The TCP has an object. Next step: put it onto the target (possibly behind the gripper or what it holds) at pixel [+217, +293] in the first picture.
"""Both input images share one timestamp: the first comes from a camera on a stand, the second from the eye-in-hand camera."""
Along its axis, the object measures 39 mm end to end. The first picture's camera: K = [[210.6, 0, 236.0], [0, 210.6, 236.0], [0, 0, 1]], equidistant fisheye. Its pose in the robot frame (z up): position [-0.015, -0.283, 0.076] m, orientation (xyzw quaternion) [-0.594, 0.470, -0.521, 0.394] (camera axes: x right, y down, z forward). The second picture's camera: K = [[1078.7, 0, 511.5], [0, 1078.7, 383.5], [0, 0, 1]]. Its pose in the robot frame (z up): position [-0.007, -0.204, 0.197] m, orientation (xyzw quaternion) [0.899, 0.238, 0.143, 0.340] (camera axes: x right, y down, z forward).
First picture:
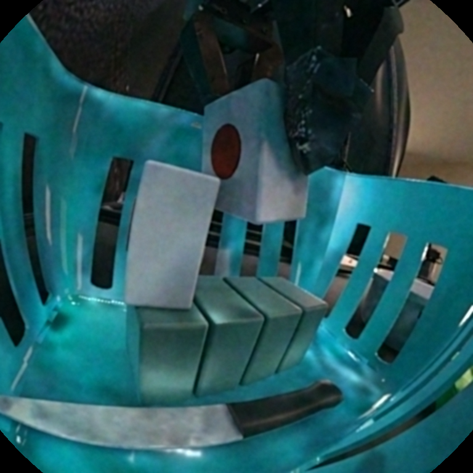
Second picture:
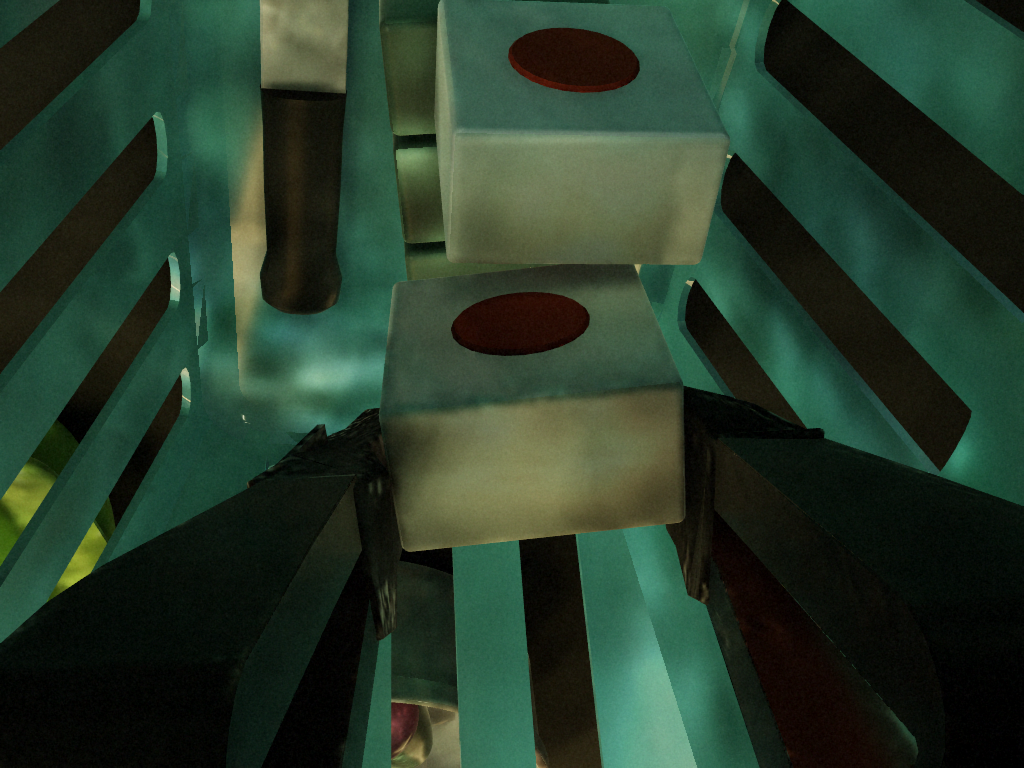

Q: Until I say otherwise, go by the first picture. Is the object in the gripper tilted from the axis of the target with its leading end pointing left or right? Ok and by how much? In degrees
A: Right, 11.3°
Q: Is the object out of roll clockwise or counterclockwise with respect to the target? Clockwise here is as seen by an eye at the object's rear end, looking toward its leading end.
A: Counterclockwise
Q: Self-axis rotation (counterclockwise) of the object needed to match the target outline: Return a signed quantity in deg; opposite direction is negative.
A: -2.9
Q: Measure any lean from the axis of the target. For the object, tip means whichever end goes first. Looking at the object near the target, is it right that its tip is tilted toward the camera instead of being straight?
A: No
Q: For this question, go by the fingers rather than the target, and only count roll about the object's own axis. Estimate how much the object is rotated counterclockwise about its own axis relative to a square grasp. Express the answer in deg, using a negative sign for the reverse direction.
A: 2.4
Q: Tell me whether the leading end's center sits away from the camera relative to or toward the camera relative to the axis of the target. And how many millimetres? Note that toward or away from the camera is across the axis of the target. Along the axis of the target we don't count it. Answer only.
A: Away, 1 mm
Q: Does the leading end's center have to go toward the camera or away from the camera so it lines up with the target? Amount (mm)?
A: Toward, 1 mm
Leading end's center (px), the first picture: (247, 210)
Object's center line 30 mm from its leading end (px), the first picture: (252, 124)
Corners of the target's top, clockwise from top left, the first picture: (178, 273), (218, 275), (266, 317), (215, 323)
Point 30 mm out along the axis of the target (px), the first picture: (237, 215)
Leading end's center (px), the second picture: (518, 329)
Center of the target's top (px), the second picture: (503, 192)
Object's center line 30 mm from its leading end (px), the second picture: (532, 432)
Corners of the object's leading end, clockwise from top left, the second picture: (391, 279), (632, 254), (637, 377), (410, 401)
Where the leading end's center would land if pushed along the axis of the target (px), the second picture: (499, 208)
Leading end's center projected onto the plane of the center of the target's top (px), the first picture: (225, 294)
